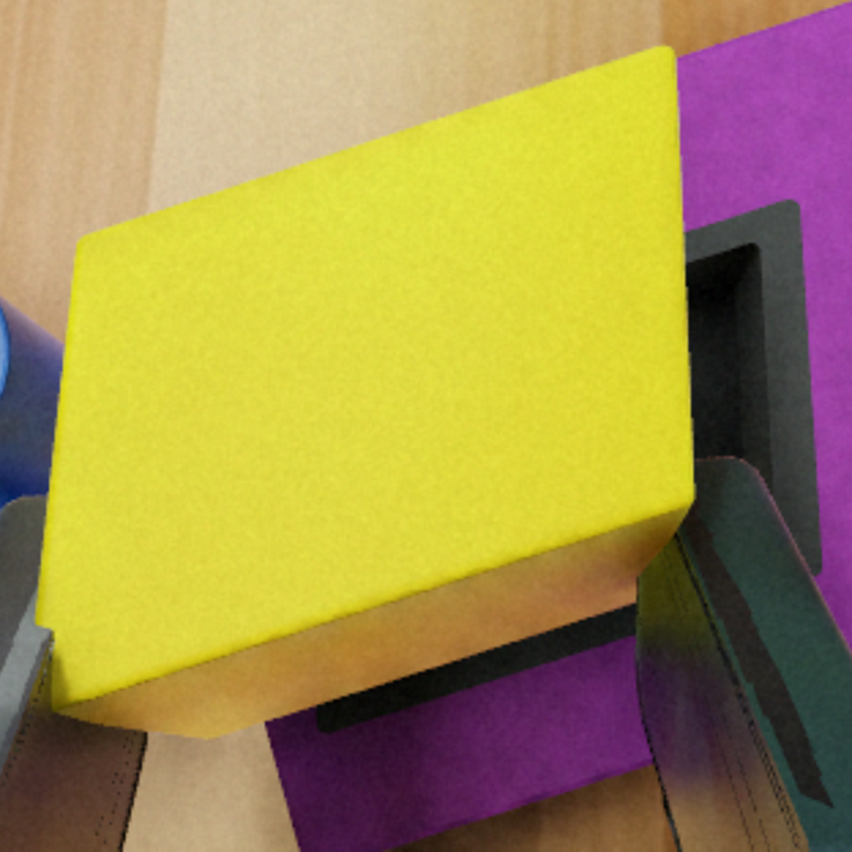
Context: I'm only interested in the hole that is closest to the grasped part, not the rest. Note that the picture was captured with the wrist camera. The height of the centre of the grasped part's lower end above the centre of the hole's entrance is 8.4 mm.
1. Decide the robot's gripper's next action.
Tilt the grasped part's back end 2 deg to the right and 4 deg toward the bottom of the picture, pivoting on its lower end. Move the grasped part 13.1 mm to the right and 5.4 mm toward the top of the picture. Then slide it straight in.
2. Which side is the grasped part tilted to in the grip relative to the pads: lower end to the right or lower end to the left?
right
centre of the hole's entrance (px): (566, 456)
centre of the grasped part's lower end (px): (424, 502)
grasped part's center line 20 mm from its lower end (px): (400, 448)
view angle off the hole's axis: 10 deg
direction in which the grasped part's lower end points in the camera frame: [0.12, 0.30, 0.95]
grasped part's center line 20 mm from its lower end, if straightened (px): (410, 466)
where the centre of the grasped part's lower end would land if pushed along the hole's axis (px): (428, 514)
